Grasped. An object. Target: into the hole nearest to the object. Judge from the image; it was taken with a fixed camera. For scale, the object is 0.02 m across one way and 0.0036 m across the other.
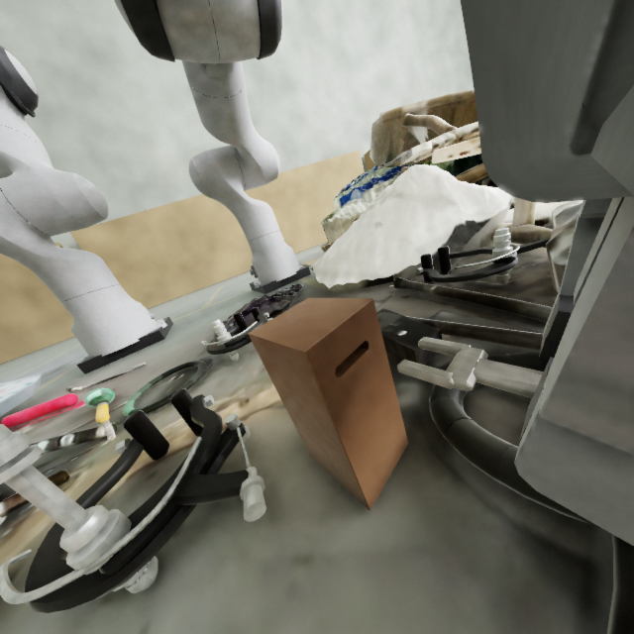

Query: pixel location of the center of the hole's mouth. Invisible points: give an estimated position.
(353, 358)

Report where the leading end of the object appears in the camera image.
(410, 352)

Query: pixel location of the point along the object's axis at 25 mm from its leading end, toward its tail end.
(507, 377)

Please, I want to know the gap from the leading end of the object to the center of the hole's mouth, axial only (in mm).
17.9 mm

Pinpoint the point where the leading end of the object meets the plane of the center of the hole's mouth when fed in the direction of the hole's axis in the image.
(366, 344)

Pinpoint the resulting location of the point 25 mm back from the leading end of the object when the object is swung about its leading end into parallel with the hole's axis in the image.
(508, 372)

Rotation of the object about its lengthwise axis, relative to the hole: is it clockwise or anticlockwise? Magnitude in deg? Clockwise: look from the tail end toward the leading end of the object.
Clockwise, 3 degrees

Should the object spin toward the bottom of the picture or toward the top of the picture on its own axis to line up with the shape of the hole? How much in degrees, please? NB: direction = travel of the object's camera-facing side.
Down, 3 degrees

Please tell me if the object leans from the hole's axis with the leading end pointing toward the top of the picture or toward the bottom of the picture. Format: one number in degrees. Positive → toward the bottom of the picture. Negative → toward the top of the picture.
-2

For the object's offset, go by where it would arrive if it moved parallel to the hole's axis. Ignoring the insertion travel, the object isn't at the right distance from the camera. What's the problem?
It's too far from the camera.

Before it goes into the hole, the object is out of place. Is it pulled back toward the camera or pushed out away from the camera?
Pushed out

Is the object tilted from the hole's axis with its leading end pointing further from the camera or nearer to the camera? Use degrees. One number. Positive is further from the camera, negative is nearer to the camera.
-2

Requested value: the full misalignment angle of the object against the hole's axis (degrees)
3 degrees
